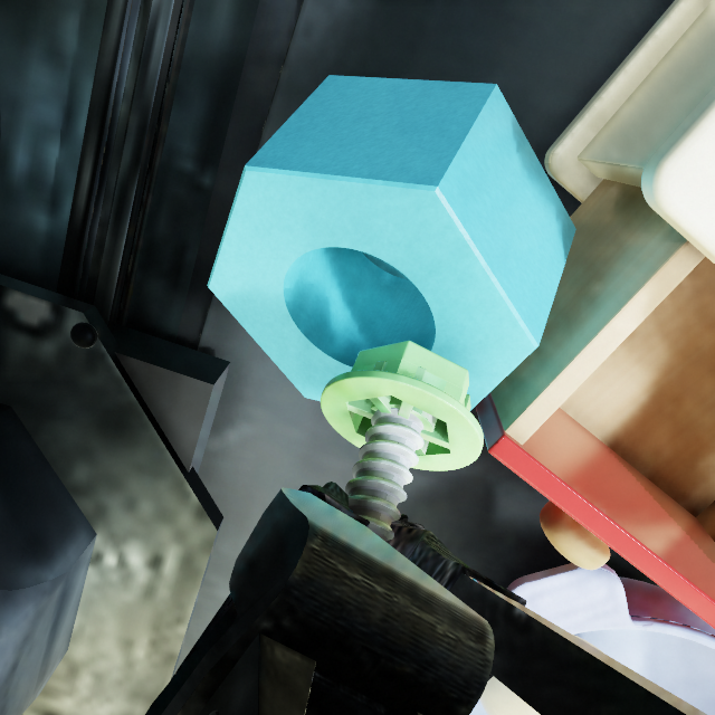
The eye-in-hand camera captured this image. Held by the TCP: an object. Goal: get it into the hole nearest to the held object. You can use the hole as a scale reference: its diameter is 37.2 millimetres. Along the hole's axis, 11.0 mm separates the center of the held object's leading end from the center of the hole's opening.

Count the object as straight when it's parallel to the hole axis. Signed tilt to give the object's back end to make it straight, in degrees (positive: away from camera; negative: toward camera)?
-7°

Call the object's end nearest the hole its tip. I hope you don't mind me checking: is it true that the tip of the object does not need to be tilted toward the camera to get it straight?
Yes

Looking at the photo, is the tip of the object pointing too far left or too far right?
It's pointing too far left.

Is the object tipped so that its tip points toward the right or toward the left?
Its tip points toward the left.
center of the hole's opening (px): [357, 314]
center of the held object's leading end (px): [416, 377]
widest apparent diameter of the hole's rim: 164 px
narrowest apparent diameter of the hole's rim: 110 px
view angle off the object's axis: 58°
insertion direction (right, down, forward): [0.38, -0.68, 0.62]
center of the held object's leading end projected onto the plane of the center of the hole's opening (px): [432, 343]
